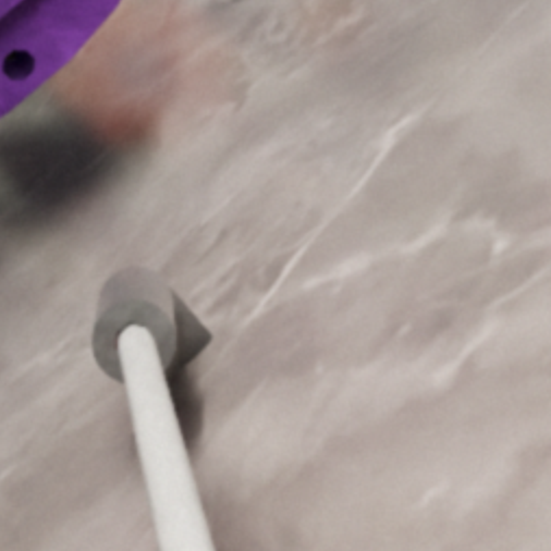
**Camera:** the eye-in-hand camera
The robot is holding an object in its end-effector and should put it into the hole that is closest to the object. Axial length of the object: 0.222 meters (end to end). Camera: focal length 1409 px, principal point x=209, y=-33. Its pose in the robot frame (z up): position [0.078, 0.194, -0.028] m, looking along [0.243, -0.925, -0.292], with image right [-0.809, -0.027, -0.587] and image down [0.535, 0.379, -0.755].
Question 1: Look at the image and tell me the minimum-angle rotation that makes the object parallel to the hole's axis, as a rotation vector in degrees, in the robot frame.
[7, 2, 0]
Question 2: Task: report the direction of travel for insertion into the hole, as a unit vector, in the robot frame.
[0.30, -0.90, -0.30]
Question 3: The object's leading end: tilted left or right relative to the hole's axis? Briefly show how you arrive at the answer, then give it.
Leading end at x=132, y=329
50 mm back along its center line: x=157, y=434
If it were straight, that would be at x=128, y=402
The difference has a component of 29.0 px right
At about 7.03 px/mm, that's 29.0 / 7.03 = 4.1 mm
Its rear end leans asin(4.1 / 50) = 5° that way, so its leading end points left
Answer: left
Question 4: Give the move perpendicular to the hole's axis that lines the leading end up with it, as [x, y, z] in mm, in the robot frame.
[1.1, 1.1, -2.1]
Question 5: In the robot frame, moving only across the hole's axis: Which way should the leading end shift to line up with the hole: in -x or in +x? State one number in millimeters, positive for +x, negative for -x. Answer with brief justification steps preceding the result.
Move right ≈ 0.3 mm, along [-0.80, -0.07, -0.60]
Move down in the image ≈ 2.6 mm, along [0.52, 0.42, -0.74]
x: 0.3 × -0.8 + 2.6 × 0.52 = 1.1 mm
Answer: 1.1
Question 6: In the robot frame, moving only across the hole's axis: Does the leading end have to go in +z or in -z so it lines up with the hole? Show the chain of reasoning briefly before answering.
Move right ≈ 0.3 mm, along [-0.80, -0.07, -0.60]
Move down in the image ≈ 2.6 mm, along [0.52, 0.42, -0.74]
z: 0.3 × -0.6 + 2.6 × -0.74 = -2.1 mm
Answer: -z
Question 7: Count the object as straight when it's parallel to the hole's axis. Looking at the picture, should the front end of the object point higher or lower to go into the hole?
lower
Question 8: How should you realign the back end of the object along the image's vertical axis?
Tilt it up
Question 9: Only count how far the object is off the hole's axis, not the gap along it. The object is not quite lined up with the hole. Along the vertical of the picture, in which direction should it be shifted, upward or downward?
Downward
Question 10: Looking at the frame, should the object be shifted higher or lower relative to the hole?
Lower
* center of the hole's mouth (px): x=134, y=342
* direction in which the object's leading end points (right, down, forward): [-0.13, -0.04, 0.99]
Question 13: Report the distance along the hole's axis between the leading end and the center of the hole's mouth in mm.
Can't tell exactly when looking along the axis: probably 0 to 26 mm. A side view would settle it.
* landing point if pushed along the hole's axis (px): x=132, y=327
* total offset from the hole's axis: 2.6 mm
